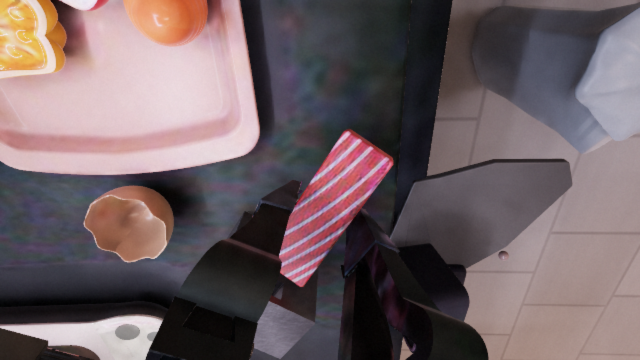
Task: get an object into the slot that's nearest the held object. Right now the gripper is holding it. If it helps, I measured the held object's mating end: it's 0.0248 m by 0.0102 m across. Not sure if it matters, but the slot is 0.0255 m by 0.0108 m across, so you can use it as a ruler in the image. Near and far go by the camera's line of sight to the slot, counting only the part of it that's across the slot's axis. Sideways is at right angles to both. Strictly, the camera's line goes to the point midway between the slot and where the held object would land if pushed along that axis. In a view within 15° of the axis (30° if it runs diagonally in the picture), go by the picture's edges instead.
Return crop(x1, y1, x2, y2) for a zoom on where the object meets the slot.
crop(150, 120, 380, 350)
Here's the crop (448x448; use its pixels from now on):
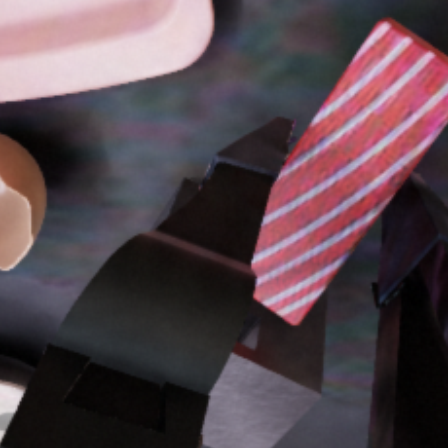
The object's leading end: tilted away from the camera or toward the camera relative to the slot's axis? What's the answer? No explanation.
toward
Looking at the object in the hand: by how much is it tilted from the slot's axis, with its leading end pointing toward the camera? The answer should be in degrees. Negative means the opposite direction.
8
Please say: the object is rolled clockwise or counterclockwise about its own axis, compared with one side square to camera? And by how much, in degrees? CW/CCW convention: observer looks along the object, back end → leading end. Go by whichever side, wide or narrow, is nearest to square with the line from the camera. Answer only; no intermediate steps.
counterclockwise, 2°
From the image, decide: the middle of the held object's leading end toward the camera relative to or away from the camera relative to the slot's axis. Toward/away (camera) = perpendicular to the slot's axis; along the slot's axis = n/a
away
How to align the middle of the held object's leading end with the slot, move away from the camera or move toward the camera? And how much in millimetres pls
toward, 3.0 mm
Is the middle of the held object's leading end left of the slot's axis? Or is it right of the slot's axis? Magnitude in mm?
right, 5.3 mm
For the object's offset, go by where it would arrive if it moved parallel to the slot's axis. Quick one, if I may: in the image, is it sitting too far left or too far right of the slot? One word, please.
right
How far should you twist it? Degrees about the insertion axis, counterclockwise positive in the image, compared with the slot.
+15
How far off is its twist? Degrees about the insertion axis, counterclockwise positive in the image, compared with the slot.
-15
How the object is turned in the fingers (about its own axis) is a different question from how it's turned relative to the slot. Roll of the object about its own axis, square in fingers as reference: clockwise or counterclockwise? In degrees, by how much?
clockwise, 18°
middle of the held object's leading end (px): (260, 290)
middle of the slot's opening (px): (215, 313)
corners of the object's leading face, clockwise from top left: (227, 253), (305, 308), (295, 328), (213, 271)
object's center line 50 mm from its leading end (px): (368, 134)
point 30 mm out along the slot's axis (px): (273, 238)
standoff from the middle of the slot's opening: 12.6 mm
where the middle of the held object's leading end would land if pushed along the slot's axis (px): (236, 319)
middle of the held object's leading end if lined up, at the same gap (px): (239, 283)
